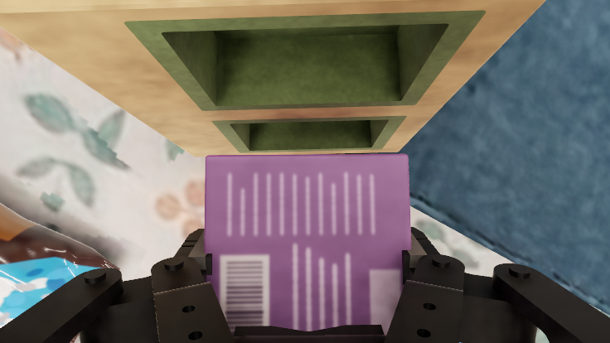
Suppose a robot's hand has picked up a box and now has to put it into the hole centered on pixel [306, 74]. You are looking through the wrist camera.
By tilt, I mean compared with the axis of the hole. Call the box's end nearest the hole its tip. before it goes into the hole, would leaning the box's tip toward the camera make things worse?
yes
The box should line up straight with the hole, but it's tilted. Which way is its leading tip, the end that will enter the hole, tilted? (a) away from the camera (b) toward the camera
b
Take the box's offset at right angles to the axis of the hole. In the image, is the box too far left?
Yes
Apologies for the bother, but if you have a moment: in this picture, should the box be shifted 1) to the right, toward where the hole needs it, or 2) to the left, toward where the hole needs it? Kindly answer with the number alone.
1
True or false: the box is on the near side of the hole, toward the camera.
False
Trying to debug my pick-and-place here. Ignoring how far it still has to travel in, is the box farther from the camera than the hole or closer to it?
Farther
